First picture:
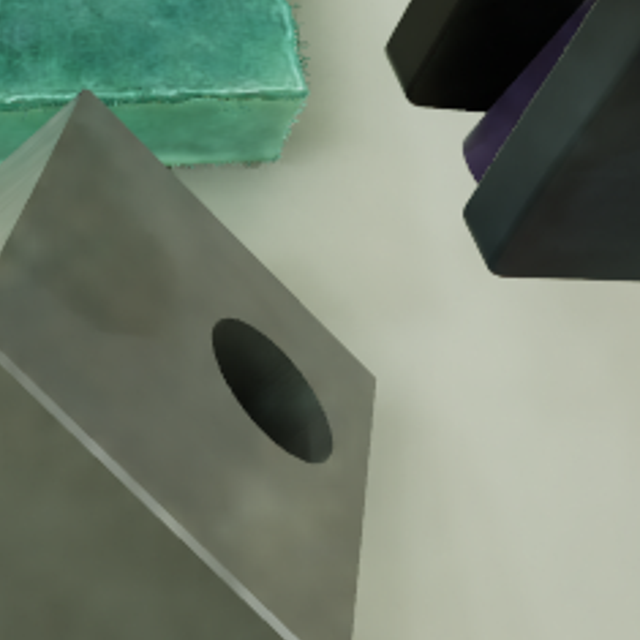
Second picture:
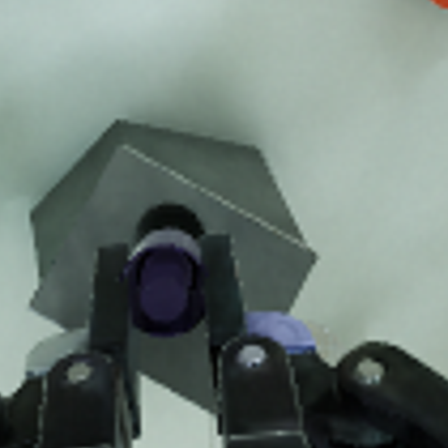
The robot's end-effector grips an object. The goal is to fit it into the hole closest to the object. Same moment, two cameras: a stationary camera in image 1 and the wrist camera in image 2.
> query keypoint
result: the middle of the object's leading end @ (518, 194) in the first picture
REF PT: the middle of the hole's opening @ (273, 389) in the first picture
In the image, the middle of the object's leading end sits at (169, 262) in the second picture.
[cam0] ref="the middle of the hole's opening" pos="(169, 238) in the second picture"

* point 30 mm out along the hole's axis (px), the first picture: (491, 223)
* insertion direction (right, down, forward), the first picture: [-0.68, 0.60, 0.43]
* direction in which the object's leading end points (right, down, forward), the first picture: [-0.58, 0.65, 0.49]
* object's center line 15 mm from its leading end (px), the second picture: (166, 280)
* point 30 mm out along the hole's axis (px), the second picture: (165, 251)
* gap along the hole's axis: 34.5 mm
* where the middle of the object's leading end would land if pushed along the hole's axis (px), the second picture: (173, 246)
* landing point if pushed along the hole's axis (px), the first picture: (263, 389)
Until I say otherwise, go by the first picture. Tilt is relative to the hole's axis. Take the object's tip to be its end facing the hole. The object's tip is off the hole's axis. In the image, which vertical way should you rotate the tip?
Up
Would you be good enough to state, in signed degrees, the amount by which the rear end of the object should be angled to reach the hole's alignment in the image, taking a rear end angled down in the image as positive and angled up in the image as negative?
+5°
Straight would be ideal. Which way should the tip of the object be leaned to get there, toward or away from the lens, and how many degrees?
Toward the lens, 5°
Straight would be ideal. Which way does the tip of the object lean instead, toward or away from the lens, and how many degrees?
Away from the lens, 5°
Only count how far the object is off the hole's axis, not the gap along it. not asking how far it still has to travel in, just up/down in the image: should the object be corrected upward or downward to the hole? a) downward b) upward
a
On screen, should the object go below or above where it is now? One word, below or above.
below
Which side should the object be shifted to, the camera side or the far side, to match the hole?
The far side, 2.1 mm.
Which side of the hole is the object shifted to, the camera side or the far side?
The camera side, 2.1 mm.
